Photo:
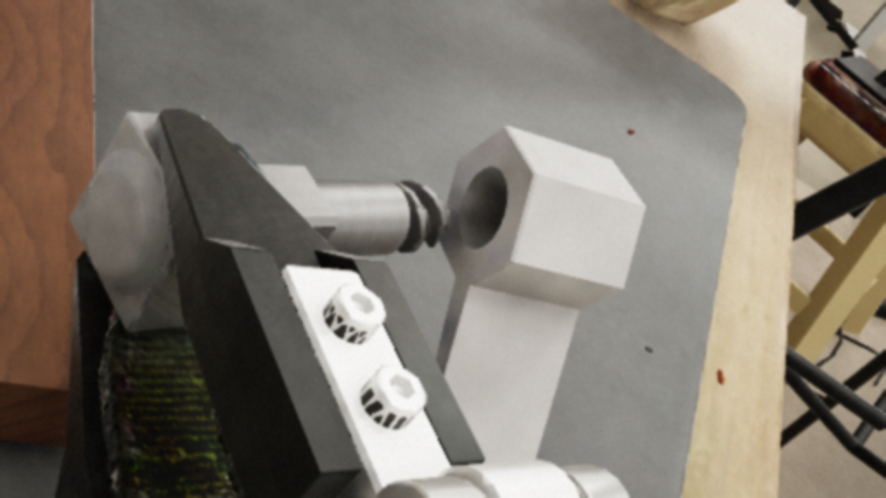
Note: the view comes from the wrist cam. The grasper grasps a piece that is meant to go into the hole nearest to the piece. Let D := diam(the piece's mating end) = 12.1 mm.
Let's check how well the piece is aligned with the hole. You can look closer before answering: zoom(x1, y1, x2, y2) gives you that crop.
zoom(180, 10, 530, 360)
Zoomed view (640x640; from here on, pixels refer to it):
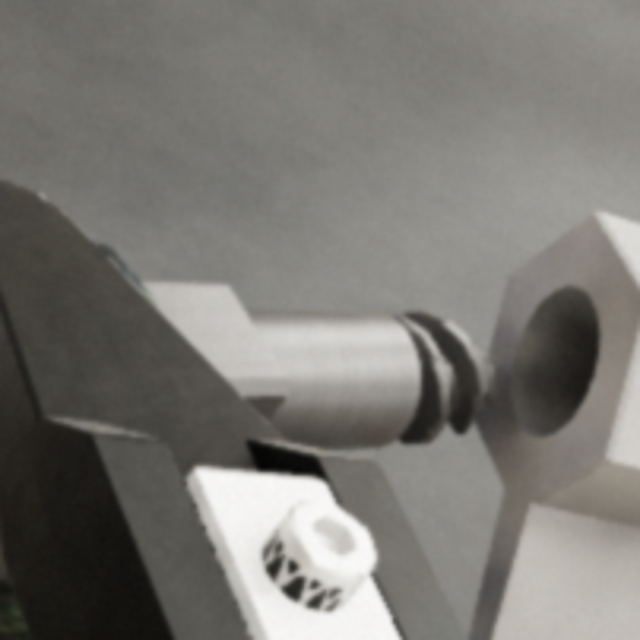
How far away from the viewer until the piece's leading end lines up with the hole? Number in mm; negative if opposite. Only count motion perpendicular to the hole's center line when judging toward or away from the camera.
-7
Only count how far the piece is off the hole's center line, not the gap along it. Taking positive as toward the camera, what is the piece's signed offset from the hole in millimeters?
-7 mm
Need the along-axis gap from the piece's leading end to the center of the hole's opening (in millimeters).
2
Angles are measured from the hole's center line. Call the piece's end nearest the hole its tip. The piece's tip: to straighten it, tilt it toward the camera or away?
Toward, by 21.0°.
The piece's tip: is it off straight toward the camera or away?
Away, by 21.0°.
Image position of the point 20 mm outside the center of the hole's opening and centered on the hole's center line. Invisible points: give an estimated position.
[360, 308]
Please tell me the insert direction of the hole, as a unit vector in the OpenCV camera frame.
[0.84, 0.20, 0.50]
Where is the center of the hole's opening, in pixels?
[554, 361]
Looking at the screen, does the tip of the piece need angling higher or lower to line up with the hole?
Lower
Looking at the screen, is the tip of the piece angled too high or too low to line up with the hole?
Too high
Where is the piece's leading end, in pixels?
[486, 377]
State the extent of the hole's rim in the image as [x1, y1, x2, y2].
[511, 286, 600, 437]
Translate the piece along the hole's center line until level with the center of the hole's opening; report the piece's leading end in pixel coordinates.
[506, 382]
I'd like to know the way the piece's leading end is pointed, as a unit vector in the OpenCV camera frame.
[0.65, -0.04, 0.76]
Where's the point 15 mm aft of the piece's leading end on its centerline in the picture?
[374, 379]
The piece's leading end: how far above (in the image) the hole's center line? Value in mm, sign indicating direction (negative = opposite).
-3
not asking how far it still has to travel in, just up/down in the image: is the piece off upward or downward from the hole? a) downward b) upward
a
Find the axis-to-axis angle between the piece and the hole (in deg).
23.1
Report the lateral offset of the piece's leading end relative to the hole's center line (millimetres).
8
